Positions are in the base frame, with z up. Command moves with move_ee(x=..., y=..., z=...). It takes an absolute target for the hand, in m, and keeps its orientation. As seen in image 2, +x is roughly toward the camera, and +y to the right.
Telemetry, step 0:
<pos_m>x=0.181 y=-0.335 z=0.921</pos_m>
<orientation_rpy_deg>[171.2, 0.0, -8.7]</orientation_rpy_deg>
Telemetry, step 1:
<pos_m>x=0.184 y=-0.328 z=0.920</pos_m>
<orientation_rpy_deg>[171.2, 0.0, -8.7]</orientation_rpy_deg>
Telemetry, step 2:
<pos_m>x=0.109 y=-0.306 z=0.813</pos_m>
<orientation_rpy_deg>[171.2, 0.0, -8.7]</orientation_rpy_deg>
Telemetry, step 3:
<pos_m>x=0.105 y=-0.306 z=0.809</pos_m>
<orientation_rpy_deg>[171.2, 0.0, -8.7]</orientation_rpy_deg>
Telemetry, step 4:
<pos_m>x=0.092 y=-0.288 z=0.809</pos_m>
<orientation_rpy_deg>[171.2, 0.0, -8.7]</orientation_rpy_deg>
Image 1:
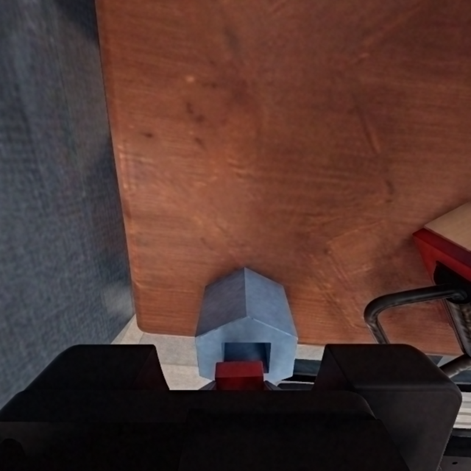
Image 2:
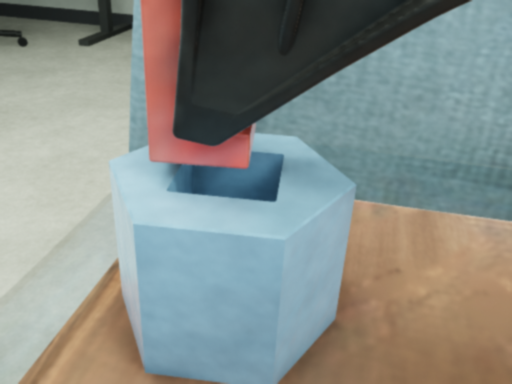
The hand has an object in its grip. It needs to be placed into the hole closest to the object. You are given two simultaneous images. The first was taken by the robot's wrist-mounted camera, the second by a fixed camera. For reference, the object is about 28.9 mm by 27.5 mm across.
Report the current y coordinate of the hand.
-0.288 m

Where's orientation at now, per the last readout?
[171.2, 0.0, -8.7]

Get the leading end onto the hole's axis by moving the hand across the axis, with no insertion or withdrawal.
move_ee(x=0.097, y=-0.281, z=0.809)

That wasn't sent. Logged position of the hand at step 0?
x=0.181 y=-0.335 z=0.921

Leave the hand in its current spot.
move_ee(x=0.092, y=-0.288, z=0.809)
